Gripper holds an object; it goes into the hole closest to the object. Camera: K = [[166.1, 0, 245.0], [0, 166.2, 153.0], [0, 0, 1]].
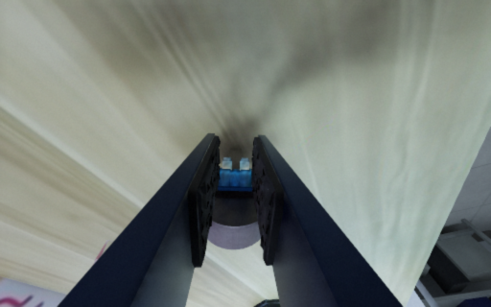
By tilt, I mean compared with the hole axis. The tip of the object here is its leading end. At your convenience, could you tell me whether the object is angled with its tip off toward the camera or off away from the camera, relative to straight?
Toward
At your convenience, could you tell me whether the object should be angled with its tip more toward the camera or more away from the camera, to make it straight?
Away
